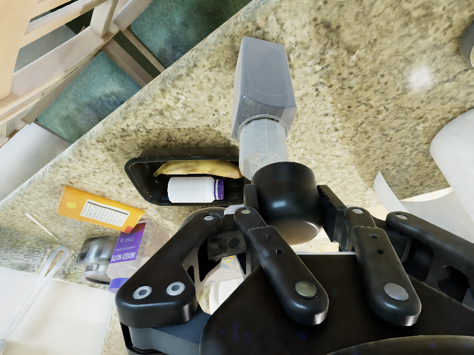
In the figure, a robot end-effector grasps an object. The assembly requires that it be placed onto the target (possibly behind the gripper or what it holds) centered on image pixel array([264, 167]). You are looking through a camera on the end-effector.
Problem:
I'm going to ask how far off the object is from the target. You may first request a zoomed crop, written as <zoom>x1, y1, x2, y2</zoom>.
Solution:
<zoom>180, 100, 360, 280</zoom>
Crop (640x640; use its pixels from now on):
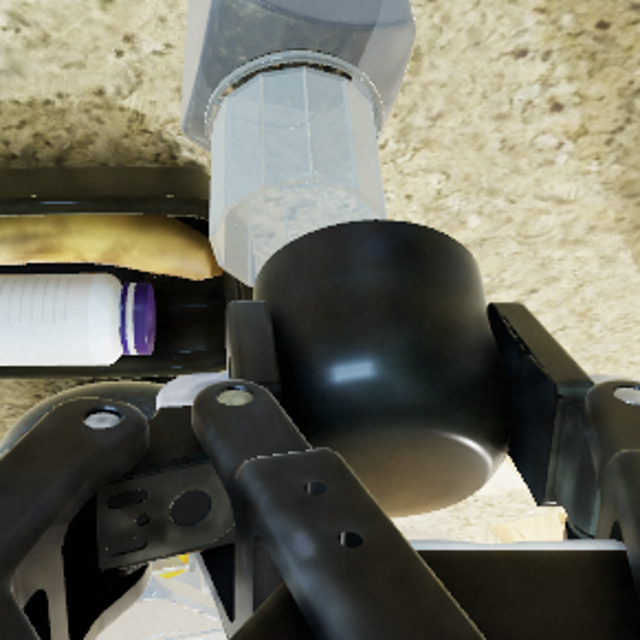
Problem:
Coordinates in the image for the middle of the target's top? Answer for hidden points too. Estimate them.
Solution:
(299, 241)
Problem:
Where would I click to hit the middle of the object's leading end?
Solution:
(365, 293)
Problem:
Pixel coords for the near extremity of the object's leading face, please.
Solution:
(362, 219)
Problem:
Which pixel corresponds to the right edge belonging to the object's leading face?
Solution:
(481, 286)
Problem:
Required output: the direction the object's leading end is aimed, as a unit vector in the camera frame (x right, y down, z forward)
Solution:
[0.04, -0.79, 0.61]
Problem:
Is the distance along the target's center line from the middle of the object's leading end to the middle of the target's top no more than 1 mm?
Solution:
No
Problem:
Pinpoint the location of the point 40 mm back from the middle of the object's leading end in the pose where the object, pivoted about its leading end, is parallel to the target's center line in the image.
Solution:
(384, 473)
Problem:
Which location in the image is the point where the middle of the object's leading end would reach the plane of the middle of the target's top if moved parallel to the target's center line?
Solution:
(357, 224)
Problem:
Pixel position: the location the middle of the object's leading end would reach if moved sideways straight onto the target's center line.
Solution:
(303, 309)
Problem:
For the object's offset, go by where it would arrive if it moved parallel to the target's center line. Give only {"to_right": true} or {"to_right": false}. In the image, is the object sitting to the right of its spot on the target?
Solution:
{"to_right": true}
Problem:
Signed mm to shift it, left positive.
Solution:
13.0 mm
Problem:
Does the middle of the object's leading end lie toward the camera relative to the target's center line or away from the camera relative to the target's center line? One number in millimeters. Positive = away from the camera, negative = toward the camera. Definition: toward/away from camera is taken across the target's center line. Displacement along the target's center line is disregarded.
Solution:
-4.1
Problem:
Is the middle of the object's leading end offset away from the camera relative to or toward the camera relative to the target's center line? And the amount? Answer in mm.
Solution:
Toward, 4.1 mm
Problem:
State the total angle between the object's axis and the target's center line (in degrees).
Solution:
1 degree
